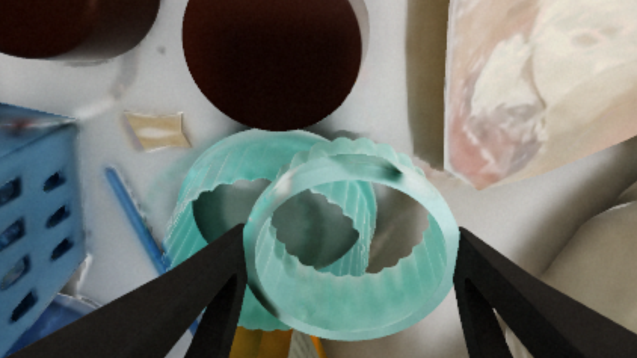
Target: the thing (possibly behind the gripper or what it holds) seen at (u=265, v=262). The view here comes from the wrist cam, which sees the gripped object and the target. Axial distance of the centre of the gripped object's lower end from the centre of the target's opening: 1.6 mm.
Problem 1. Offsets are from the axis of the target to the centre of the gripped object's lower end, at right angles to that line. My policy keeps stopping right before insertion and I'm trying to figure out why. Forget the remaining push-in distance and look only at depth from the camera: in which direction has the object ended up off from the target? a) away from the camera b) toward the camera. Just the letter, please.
b
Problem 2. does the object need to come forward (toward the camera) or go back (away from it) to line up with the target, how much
back, 29.7 mm
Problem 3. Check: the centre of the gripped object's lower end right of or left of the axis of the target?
Right
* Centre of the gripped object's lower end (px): (350, 213)
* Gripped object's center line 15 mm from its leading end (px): (350, 242)
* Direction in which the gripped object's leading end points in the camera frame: [-0.01, -0.37, 0.93]
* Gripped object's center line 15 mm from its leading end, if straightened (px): (350, 242)
